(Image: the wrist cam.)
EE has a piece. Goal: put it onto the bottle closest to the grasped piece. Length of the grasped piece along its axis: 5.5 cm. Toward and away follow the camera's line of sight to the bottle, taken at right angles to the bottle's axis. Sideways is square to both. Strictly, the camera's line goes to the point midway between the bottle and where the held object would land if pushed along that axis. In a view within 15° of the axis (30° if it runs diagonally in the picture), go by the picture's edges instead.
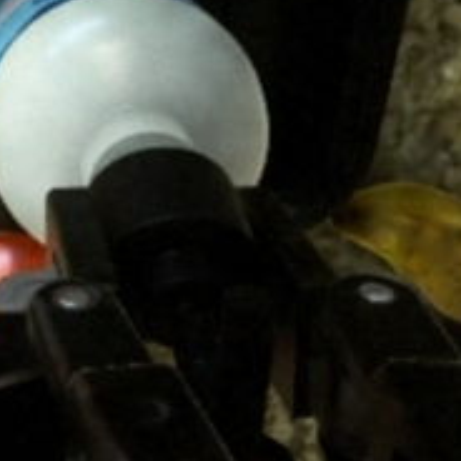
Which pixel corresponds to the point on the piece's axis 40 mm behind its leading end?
[209, 394]
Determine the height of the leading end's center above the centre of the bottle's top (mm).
17.2 mm
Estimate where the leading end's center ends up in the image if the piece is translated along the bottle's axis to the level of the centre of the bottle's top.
[141, 173]
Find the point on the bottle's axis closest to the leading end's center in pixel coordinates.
[165, 226]
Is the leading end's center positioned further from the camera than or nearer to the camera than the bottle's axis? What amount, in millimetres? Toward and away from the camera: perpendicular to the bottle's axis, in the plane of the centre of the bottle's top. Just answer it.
Nearer, 3.9 mm
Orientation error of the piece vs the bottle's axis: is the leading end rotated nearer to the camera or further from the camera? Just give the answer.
Nearer
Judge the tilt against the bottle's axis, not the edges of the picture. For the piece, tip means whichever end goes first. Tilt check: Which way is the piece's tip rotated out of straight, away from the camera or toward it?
The tip is rotated 16° toward the camera.
